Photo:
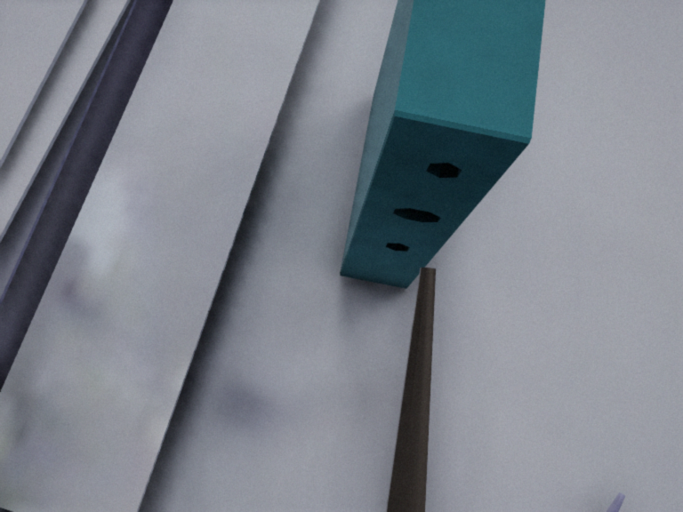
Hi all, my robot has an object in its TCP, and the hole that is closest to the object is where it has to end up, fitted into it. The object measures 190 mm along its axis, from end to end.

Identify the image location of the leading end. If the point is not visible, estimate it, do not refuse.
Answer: (427,268)

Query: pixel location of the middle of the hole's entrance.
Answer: (416,215)

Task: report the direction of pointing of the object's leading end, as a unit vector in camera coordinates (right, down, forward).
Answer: [0.10, -0.99, 0.08]

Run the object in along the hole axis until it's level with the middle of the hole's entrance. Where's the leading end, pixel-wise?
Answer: (433,228)

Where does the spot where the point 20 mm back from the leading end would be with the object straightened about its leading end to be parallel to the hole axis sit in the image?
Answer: (408,401)

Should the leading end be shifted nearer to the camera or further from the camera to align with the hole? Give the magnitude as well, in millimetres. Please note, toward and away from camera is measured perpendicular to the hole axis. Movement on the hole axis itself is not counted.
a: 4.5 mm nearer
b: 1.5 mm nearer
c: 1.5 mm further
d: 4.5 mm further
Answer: a

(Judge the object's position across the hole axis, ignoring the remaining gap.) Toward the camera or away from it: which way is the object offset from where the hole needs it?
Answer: Away

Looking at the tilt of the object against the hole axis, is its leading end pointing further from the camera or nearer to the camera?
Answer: nearer

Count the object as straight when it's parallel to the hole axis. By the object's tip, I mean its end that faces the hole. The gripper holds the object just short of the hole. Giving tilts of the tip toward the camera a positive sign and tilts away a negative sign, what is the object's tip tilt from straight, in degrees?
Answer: +12°

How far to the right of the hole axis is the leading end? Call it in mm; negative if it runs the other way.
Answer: 2.8

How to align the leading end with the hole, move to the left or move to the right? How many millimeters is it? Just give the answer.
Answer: 2.8 mm left

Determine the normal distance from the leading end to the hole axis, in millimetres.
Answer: 5.3
